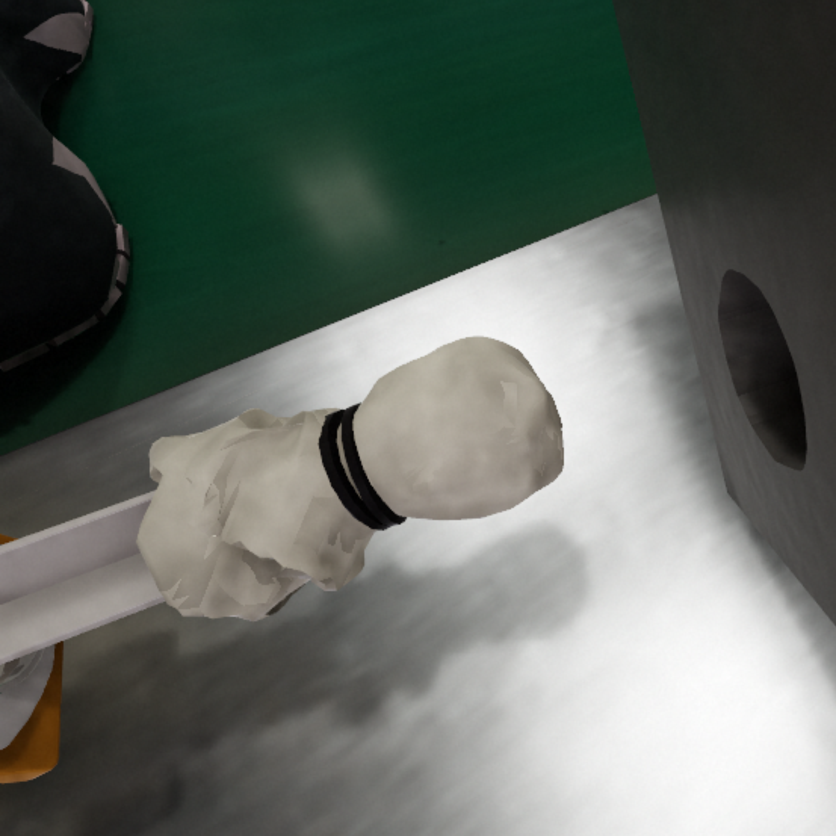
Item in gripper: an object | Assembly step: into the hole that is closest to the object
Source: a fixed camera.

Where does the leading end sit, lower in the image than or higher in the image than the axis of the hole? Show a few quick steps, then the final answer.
Leading end at [553, 403], hole at [759, 374]
Gap along the axis ≈ 23.4 mm
Pushed straight in, it lands at [741, 345]
Its miss has a component of 32.3 px up in the image
Scale that way ≈ 8.21 px/mm
Offset = 32.3 / 8.21 = 3.9 mm
Answer: Higher
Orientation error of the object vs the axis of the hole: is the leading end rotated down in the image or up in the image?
Up
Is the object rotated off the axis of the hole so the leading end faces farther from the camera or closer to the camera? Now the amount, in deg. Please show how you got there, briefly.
Leading end at [553, 403]
50 mm back along its center line: [67, 584]
If it were straight, that would be at [6, 572]
The difference has a component of 45.6 px farther from the camera
At about 7.8 px/mm, that's 45.6 / 7.8 = 5.8 mm
Its back end leans asin(5.8 / 50) = 7° that way, so its leading end points closer to the camera
Answer: 7° closer
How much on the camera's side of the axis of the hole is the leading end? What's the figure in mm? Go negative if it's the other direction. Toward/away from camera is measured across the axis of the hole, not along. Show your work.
Leading end at [553, 403], hole at [759, 374]
Gap along the axis ≈ 23.4 mm
Pushed straight in, it lands at [741, 345]
Its miss has a component of 8.2 px farther from the camera
Scale that way ≈ 2.44 px/mm
Offset = 8.2 / 2.44 = 3.4 mm
Answer: -3.4
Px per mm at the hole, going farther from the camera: 2.5
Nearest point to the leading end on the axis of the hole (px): [565, 436]
